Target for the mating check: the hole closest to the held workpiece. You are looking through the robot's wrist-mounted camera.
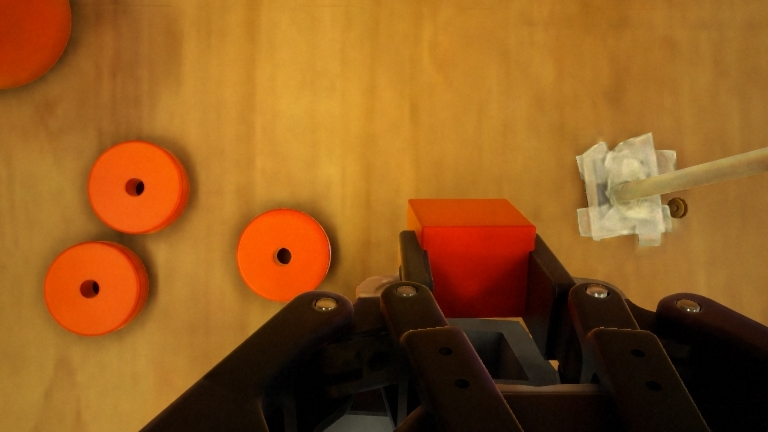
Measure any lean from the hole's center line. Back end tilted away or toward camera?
toward

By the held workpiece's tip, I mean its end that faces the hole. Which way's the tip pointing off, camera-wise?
Away from the camera.

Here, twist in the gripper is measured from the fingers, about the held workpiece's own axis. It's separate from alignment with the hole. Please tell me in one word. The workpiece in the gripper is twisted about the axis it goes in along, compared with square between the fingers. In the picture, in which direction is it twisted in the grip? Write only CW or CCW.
CCW

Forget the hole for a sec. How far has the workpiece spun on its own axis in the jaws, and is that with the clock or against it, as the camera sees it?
2 degrees against the clock

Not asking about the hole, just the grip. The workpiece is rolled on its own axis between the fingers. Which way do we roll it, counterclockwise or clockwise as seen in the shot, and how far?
Clockwise, 2°

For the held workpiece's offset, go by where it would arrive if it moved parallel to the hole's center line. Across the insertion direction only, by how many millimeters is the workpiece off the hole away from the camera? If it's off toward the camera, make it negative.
+7.5 mm

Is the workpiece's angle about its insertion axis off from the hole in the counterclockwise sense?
Yes.

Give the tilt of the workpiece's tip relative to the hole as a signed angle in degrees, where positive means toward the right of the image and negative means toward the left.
+3°

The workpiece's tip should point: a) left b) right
a

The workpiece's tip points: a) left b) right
b
